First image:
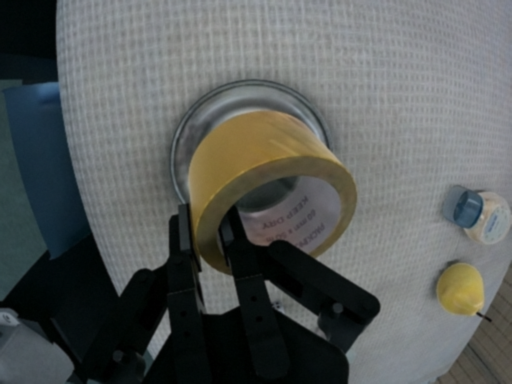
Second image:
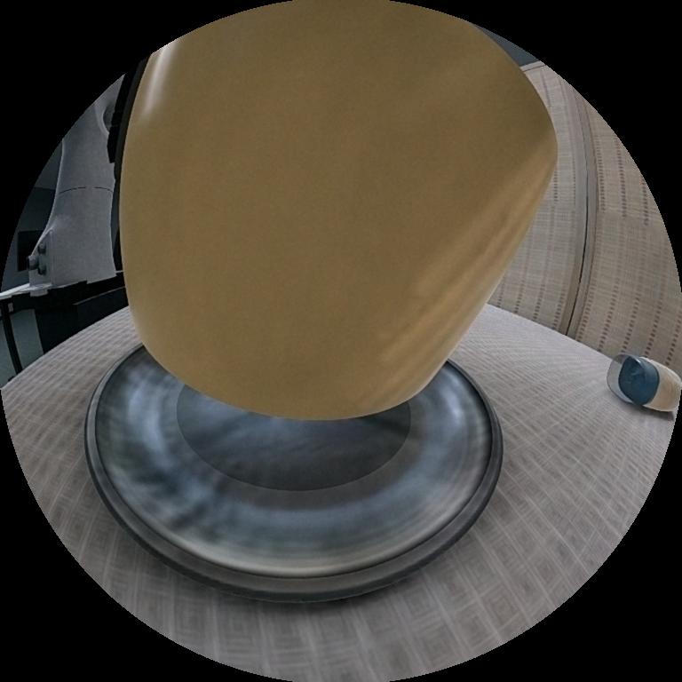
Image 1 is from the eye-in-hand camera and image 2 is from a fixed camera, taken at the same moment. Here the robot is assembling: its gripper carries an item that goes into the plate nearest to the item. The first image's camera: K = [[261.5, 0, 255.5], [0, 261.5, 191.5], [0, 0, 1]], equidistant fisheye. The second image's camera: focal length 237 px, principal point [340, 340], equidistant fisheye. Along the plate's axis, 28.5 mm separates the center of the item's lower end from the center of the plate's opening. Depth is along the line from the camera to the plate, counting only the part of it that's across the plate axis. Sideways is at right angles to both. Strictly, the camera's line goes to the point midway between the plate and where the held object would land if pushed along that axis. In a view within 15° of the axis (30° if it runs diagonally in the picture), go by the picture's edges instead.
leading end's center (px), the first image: [257, 174]
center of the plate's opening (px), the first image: [254, 165]
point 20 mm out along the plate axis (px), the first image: [257, 172]
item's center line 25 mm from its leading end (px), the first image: [267, 197]
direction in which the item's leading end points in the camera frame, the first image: [-0.26, -0.62, 0.74]
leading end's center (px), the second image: [297, 278]
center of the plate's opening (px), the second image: [295, 362]
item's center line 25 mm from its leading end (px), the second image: [320, 200]
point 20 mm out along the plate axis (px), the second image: [299, 305]
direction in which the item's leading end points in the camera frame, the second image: [-0.31, 0.74, 0.59]
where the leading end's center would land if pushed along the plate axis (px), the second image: [292, 361]
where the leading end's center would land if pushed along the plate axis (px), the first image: [253, 164]
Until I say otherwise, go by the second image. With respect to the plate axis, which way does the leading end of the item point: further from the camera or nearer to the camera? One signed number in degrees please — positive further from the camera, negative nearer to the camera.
+19
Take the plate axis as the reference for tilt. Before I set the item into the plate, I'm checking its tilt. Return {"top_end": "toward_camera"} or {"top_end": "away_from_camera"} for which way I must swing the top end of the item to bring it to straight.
{"top_end": "away_from_camera"}
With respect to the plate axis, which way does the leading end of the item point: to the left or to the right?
left
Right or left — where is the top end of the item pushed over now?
It is pushed over to the right.
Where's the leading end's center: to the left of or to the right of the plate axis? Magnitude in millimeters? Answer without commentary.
left, 1.2 mm
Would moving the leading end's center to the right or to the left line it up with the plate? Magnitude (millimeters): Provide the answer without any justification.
right, 1.2 mm
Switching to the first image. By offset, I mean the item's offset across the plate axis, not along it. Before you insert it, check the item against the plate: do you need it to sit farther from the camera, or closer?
Farther
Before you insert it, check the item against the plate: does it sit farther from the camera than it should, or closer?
Closer
